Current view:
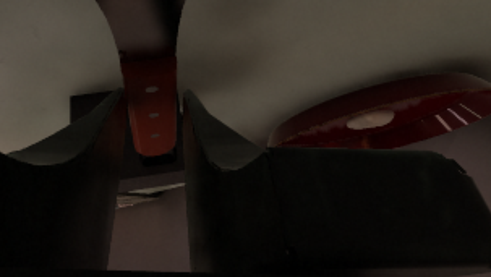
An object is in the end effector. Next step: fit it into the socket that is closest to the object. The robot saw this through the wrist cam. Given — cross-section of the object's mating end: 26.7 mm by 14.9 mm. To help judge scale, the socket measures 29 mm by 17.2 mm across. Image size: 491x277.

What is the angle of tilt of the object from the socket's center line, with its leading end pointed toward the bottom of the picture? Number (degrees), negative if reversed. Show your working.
Leading end at [154, 144]
50 mm back along its center line: [152, 118]
If it were straight, that would be at [152, 119]
The difference has a component of 1.1 px toward the top of the picture
At about 1.73 px/mm, that's 1.1 / 1.73 = 0.6 mm
Its tail end leans asin(0.6 / 50) = 1° that way, so its leading end points toward the bottom of the picture
Answer: +1
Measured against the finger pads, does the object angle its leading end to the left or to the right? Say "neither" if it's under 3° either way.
neither
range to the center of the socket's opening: 26.7 cm
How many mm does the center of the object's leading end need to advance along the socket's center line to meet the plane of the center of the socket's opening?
Can't tell exactly from nearly end-on: about 28 to 56 mm. A look from the side would settle it.
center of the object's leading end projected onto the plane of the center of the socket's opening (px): [156, 158]
